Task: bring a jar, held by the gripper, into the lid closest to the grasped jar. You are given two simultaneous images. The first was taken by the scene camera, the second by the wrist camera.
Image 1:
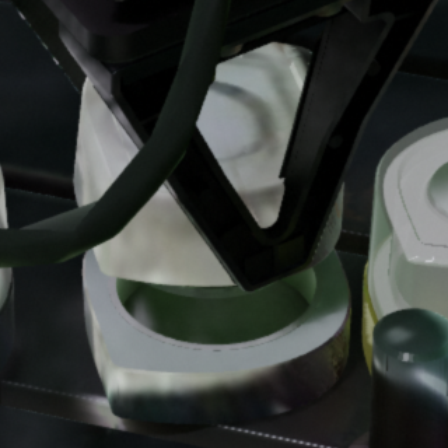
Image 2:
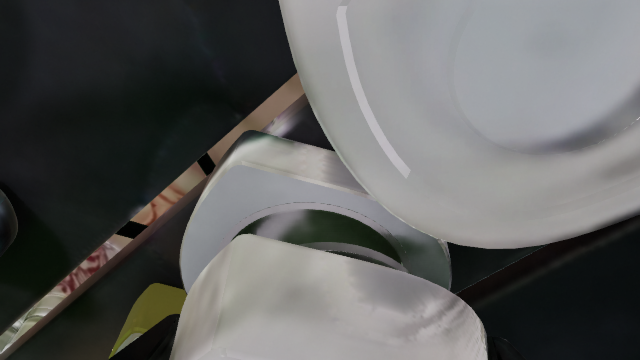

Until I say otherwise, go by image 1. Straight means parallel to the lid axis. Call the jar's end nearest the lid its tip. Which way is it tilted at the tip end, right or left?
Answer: left
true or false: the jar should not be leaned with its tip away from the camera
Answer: false
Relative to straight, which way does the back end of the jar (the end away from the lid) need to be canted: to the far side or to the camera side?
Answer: Camera side
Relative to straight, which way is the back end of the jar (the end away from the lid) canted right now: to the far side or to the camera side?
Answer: Far side
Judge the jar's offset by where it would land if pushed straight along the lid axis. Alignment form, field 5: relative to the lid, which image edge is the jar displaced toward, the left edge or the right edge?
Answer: Left edge
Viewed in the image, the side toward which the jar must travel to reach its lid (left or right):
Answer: Right
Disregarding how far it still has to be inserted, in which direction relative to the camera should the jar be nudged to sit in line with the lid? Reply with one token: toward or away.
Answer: toward
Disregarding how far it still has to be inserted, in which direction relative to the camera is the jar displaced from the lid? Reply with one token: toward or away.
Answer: away
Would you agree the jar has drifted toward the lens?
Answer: No
